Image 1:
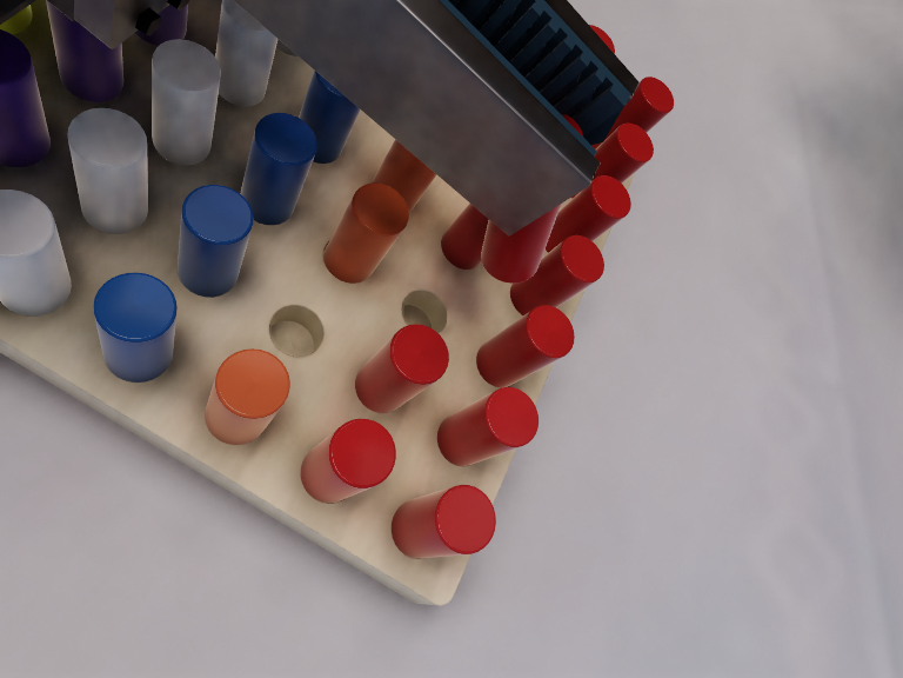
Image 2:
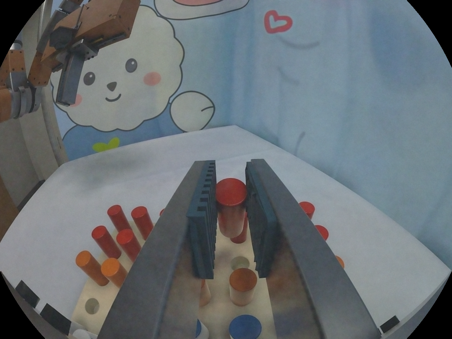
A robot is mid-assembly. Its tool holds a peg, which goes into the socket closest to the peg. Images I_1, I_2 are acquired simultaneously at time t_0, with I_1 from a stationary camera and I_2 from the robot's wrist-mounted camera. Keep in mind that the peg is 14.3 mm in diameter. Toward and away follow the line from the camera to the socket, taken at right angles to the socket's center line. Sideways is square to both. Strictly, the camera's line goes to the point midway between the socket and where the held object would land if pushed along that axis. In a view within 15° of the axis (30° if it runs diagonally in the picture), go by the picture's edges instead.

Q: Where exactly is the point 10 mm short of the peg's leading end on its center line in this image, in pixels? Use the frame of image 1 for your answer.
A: (517, 234)

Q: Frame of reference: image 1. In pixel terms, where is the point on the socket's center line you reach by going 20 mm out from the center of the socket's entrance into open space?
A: (454, 284)

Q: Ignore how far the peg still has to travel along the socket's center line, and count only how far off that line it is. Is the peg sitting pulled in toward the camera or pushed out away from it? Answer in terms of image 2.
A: Pushed out away from the camera, 6 mm.

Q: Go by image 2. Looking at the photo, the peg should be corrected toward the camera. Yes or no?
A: Yes

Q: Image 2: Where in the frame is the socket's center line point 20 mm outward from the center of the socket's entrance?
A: (240, 248)

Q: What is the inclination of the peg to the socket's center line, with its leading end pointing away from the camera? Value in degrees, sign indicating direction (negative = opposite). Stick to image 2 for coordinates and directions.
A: +20

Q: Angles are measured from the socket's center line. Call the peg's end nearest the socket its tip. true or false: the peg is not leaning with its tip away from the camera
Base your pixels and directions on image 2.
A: false

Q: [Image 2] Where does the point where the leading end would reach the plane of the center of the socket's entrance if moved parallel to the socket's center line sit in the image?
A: (232, 256)

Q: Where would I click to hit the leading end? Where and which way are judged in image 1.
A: (509, 260)

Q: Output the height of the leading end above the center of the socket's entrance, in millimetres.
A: 34

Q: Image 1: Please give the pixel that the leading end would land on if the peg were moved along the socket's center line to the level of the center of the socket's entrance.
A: (452, 311)

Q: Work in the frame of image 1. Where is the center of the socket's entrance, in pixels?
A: (425, 312)

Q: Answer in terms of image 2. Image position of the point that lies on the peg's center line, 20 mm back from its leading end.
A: (230, 212)

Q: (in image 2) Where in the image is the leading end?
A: (231, 227)

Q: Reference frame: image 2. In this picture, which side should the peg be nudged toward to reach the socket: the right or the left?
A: It should be nudged toward the right.

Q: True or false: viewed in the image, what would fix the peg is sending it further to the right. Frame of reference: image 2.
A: True

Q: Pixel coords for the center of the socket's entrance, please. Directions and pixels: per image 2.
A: (239, 263)
